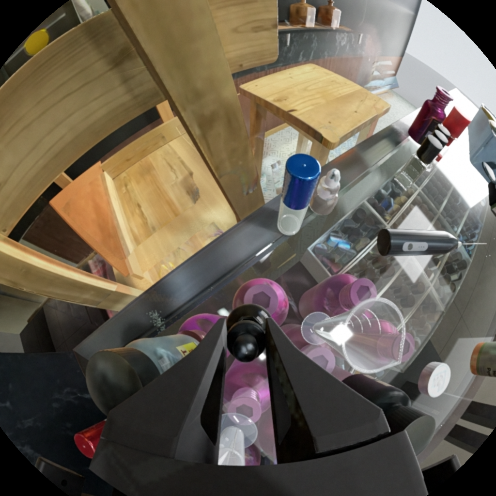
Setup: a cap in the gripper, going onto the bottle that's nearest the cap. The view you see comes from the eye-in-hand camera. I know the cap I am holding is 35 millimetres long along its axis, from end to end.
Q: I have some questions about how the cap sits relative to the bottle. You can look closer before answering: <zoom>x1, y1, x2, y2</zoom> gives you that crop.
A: <zoom>200, 290, 300, 390</zoom>
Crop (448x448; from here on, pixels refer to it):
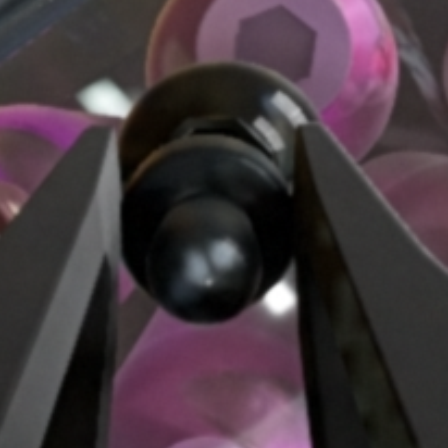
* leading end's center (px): [207, 214]
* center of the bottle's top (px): [211, 177]
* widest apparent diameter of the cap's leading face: 168 px
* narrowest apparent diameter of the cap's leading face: 159 px
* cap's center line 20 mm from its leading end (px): [205, 249]
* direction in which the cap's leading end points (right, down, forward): [0.01, 0.22, 0.98]
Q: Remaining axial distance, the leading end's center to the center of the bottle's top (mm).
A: Can't tell exactly from nearly end-on: roughly 0 to 6 mm. A side view would help.
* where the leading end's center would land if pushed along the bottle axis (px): [208, 213]
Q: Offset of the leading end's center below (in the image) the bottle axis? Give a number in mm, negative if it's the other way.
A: 4.9
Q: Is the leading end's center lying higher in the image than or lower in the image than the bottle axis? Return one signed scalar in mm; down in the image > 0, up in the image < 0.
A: 4.9
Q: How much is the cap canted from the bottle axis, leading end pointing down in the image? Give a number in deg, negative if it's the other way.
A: -6
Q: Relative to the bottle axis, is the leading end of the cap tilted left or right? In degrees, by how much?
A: 3 degrees left
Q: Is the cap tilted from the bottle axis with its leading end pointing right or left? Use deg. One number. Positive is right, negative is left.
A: -3
